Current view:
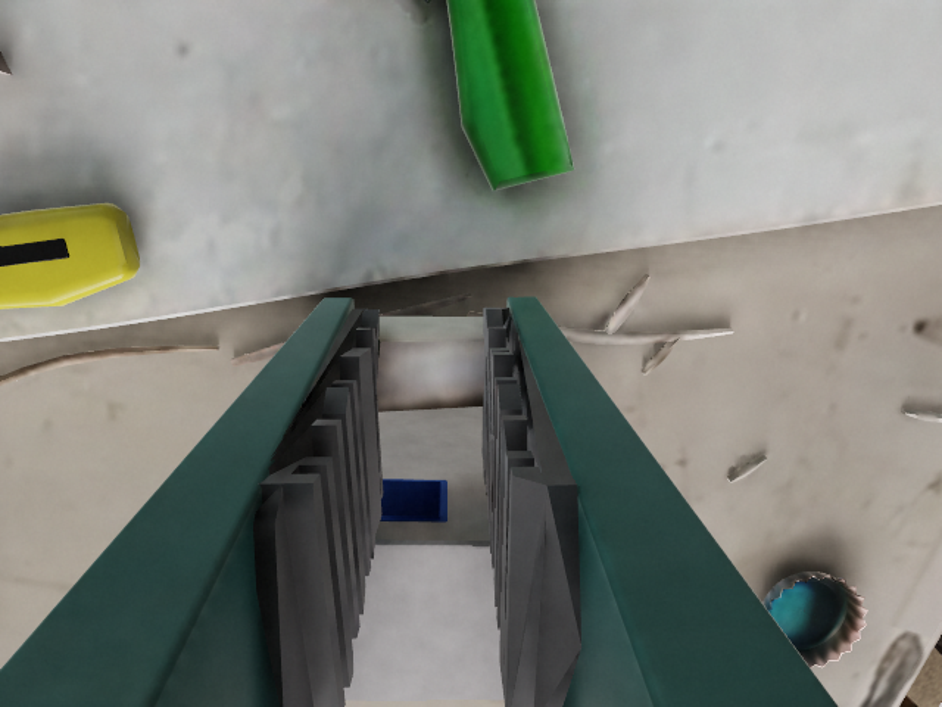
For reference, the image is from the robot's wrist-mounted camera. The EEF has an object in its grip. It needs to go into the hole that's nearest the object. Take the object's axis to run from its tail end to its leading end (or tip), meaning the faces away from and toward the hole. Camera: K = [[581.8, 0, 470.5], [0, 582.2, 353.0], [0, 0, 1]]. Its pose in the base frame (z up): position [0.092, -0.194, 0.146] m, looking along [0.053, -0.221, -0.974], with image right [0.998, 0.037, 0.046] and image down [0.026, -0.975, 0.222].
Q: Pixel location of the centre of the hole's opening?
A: (375, 498)
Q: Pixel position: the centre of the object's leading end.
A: (434, 393)
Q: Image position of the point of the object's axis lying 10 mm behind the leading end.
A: (435, 328)
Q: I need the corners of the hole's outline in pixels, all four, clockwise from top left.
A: (318, 479), (441, 481), (440, 520), (299, 518)
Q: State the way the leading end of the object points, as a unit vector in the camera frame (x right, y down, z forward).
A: [-0.03, 0.93, 0.36]
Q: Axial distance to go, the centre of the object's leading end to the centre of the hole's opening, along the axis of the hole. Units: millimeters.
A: 17.0 mm
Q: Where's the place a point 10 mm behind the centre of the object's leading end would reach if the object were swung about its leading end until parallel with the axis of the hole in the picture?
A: (435, 325)
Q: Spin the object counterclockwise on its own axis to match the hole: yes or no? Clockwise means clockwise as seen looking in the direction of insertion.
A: No
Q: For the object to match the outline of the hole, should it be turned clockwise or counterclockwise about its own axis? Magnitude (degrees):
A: Clockwise, 8 degrees
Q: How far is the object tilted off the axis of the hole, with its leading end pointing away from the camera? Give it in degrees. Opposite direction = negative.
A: 8
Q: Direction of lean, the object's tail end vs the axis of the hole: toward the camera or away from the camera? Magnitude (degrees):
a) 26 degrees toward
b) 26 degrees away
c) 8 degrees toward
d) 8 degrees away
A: c
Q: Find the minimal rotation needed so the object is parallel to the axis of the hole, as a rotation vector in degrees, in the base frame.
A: [-8, 0, -1]
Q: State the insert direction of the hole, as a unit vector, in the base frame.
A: [0.00, -1.00, 0.00]
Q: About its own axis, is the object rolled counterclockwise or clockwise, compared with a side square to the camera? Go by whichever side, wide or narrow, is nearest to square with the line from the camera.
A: Counterclockwise
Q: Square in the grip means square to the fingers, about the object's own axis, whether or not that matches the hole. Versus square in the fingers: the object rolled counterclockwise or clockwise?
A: Counterclockwise
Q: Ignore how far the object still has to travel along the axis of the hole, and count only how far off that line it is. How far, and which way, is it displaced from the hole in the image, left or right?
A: 8.5 mm right
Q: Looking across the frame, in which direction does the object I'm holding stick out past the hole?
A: To the right.
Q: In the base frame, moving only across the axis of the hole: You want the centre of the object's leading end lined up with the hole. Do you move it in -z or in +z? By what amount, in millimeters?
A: -z, 0.6 mm
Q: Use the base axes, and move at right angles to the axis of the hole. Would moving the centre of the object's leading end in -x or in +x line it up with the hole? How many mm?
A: -x, 8.5 mm
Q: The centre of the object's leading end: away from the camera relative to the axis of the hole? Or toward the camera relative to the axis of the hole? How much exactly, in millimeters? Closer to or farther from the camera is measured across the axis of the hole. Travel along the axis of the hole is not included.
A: Toward, 1.1 mm
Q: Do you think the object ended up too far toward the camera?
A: Yes
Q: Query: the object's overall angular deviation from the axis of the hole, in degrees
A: 8 degrees
